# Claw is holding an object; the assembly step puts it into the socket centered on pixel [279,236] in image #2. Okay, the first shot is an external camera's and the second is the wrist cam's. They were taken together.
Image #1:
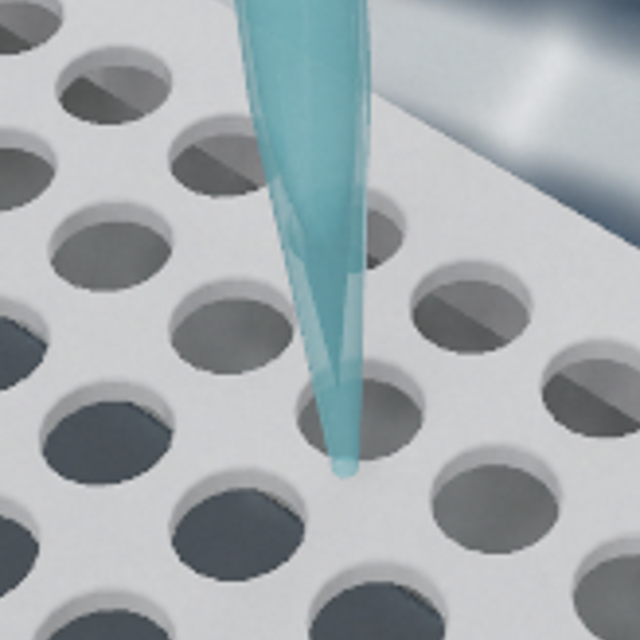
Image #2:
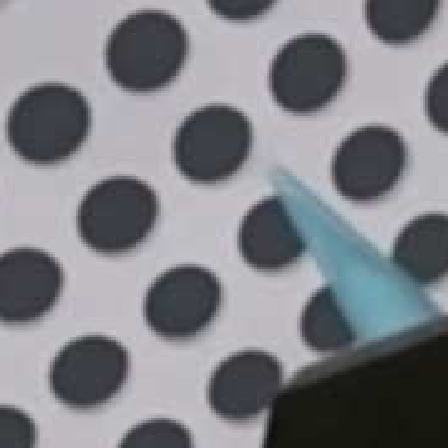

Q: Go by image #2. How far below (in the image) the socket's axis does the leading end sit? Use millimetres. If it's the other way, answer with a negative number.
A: -6.5
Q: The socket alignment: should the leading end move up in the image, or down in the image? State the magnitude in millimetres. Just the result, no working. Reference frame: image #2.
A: down, 6.5 mm
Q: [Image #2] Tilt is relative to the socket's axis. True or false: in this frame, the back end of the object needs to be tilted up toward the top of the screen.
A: True
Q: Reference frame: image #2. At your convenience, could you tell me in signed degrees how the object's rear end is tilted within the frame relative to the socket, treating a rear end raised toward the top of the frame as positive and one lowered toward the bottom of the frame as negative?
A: -4°
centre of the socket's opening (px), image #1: (238, 522)
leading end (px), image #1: (345, 467)
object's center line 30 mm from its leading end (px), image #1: (313, 108)
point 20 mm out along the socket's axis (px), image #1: (230, 288)
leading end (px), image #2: (275, 172)
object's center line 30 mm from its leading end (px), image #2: (387, 307)
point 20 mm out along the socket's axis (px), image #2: (347, 311)
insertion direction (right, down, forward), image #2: [-0.27, -0.32, 0.91]
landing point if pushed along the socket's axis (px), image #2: (271, 167)
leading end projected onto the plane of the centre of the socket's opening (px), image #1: (345, 483)
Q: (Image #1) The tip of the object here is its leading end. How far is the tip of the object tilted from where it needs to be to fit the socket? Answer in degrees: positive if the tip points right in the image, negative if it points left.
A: +3°
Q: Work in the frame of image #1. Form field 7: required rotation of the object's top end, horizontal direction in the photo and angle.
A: Right, 3°
